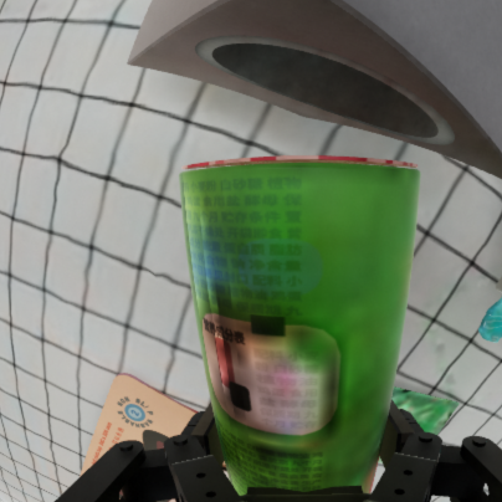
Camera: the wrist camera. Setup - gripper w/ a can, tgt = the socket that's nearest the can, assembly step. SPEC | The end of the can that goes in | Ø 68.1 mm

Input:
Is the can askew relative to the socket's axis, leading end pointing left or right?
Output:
Left

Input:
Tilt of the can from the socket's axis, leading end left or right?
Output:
Left

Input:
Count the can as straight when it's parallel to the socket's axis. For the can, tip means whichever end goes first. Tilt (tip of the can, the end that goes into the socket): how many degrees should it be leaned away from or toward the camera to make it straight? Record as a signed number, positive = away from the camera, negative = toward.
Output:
-2°

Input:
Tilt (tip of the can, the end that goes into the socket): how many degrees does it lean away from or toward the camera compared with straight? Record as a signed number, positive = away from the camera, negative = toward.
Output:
2°

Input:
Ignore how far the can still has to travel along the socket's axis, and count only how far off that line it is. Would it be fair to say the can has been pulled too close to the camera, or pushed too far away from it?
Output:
pulled

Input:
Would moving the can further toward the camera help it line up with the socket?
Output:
No
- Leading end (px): x=300, y=158
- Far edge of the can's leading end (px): x=300, y=160
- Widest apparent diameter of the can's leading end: 237 px
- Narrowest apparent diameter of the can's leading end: 11 px
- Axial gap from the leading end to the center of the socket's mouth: 22.8 mm
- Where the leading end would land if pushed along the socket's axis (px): x=328, y=88
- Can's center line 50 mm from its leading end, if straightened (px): x=248, y=305
